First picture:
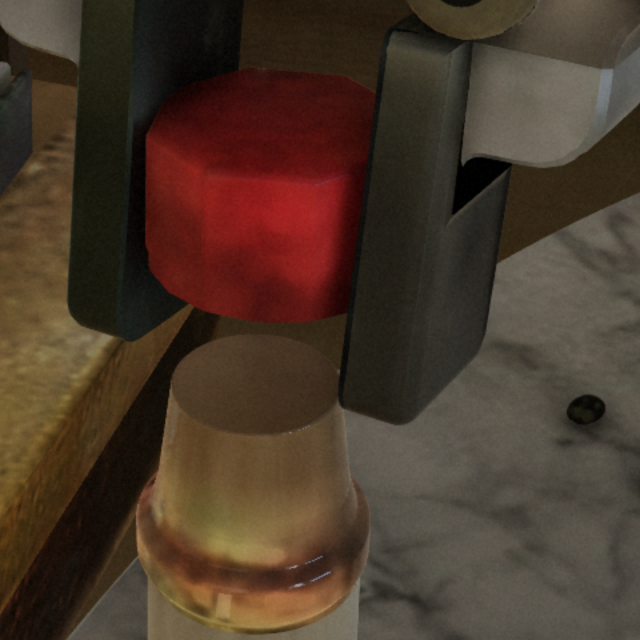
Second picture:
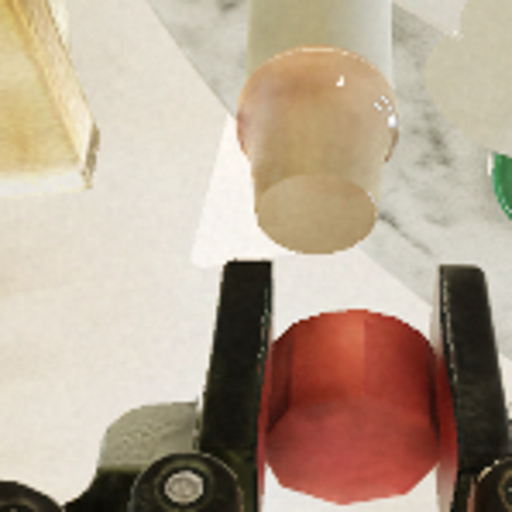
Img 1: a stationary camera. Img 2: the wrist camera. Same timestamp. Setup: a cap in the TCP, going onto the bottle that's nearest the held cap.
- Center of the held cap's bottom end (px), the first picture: (274, 256)
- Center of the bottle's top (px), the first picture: (256, 382)
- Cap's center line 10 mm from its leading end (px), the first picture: (278, 163)
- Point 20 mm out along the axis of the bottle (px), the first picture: (258, 222)
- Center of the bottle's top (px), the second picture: (316, 216)
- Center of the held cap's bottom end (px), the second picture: (351, 367)
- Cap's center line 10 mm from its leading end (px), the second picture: (351, 425)
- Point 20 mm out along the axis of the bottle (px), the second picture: (313, 323)
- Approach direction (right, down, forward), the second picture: [-0.01, -0.73, 0.69]
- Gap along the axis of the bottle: 21.9 mm
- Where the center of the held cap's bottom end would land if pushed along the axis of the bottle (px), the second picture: (351, 250)
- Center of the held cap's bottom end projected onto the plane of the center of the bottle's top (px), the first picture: (270, 436)

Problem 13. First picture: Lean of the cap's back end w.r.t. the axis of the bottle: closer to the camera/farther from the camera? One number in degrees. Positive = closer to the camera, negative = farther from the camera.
-3.5

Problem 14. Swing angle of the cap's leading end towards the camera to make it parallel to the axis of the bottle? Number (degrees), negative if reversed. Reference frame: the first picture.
-3.5

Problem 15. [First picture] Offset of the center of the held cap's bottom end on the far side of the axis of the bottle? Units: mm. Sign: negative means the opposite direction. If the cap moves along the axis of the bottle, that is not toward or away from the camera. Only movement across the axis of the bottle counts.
-9.1

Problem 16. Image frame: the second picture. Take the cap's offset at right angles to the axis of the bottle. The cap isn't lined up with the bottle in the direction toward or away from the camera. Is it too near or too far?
Too far

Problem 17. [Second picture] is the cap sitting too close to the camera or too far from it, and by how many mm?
too far from the camera, 7.6 mm
